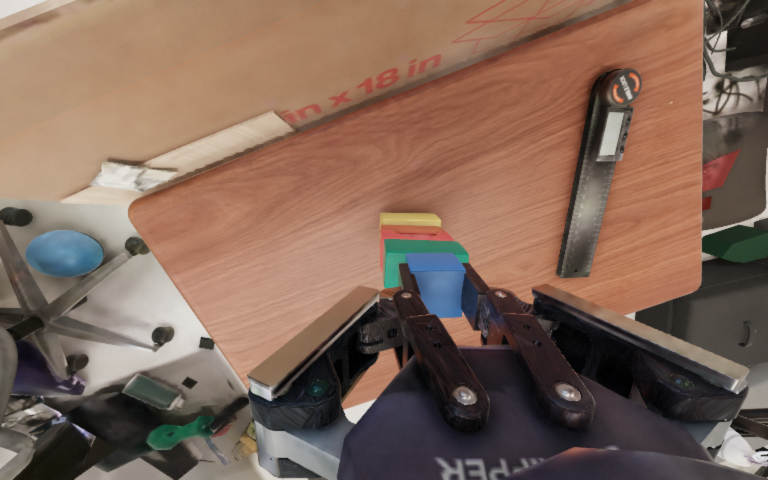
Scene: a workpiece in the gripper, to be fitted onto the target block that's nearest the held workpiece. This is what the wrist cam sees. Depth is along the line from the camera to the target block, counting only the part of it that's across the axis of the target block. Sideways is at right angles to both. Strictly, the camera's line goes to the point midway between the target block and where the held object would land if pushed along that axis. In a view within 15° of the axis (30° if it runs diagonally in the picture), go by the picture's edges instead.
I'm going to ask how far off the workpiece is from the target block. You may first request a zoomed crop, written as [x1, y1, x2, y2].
[350, 180, 500, 330]
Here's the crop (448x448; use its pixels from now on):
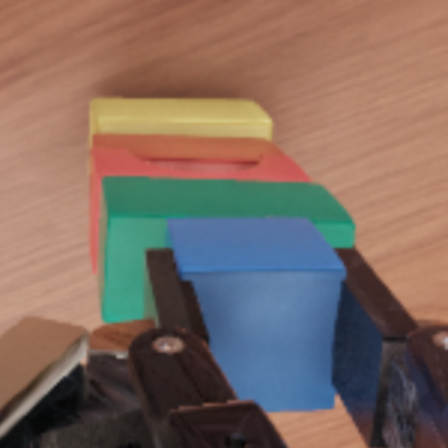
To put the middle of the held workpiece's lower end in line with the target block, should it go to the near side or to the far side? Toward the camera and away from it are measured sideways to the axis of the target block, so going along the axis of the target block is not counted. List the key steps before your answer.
Leading end at (233,280), target block at (228,273)
Gap along the axis ≈ 19.0 mm
Pushed straight on, it lands at (217,245)
Its miss has a component of 30.7 px to the near side
Scale that way ≈ 3.82 px/mm
Offset = 30.7 / 3.82 = 8.0 mm
Final answer: far side
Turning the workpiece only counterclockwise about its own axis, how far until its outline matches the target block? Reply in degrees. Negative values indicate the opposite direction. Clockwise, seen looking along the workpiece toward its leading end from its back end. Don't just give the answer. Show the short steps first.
Across its leading end, its midline runs from (163,280) to (303,279)
Matched to the target block, that would run from (163,277) to (303,282)
So it's rolled about 3° counterclockwise
Final answer: -3
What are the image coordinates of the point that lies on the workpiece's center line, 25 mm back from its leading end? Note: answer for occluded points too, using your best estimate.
(257,334)
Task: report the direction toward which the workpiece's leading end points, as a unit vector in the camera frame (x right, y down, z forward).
[-0.03, -0.29, 0.96]
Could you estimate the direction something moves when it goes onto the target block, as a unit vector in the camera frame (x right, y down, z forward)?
[-0.06, -0.32, 0.95]
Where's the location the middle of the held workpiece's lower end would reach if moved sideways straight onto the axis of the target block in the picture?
(246,310)
